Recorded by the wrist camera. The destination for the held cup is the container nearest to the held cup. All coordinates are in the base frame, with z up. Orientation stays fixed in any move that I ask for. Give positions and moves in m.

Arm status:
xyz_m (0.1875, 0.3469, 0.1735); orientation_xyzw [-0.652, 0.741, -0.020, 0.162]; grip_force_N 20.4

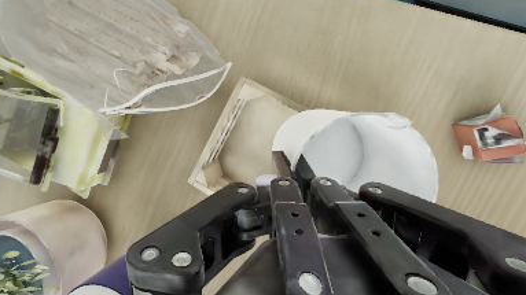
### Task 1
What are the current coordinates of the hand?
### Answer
(0.1875, 0.3469, 0.1735)
